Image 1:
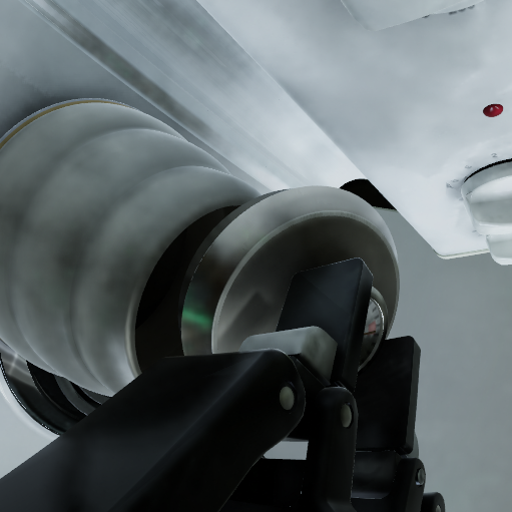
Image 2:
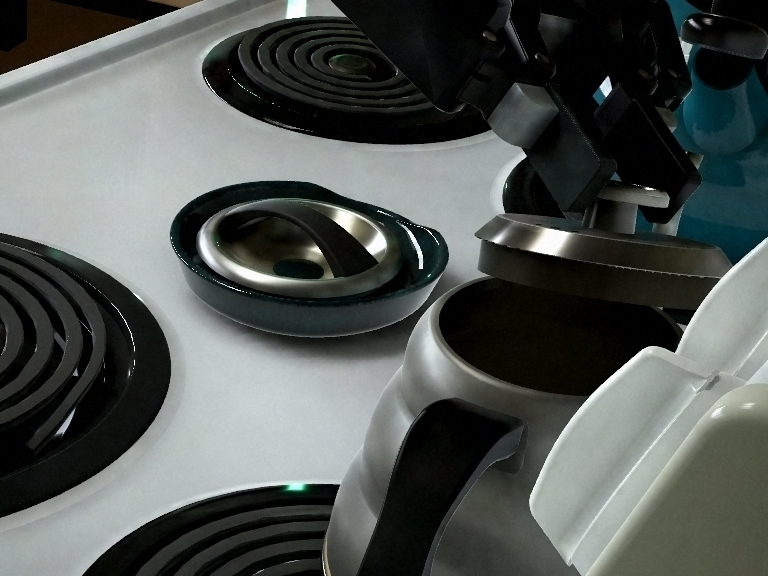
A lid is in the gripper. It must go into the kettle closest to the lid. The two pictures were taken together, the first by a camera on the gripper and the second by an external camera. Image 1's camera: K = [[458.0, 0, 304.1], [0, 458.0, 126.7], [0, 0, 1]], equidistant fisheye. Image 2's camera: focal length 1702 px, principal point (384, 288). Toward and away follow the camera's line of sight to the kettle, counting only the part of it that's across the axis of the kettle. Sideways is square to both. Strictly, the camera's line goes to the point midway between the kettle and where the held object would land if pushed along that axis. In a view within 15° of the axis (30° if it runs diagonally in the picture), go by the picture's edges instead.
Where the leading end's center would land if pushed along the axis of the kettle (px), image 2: (588, 348)
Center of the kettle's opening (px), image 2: (559, 333)
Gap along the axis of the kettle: 22.7 mm

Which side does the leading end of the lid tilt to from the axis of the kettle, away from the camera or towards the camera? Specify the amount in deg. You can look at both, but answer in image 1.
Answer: Away, 20°
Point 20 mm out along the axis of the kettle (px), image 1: (266, 328)
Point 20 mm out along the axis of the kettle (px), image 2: (568, 279)

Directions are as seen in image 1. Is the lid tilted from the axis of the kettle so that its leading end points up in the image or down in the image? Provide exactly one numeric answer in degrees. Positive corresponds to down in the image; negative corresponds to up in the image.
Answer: -10

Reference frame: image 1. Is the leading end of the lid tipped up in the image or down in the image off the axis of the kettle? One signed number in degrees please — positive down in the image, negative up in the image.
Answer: -10
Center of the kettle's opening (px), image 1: (223, 310)
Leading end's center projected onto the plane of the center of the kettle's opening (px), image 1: (238, 281)
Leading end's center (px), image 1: (288, 300)
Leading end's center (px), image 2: (599, 286)

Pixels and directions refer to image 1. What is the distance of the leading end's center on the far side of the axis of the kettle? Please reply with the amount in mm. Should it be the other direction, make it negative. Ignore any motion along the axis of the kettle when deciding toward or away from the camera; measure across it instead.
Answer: 1.8

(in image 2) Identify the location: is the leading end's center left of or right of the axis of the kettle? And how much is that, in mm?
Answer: Right, 10.0 mm

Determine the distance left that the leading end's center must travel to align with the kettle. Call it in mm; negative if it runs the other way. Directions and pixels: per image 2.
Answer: 10.0
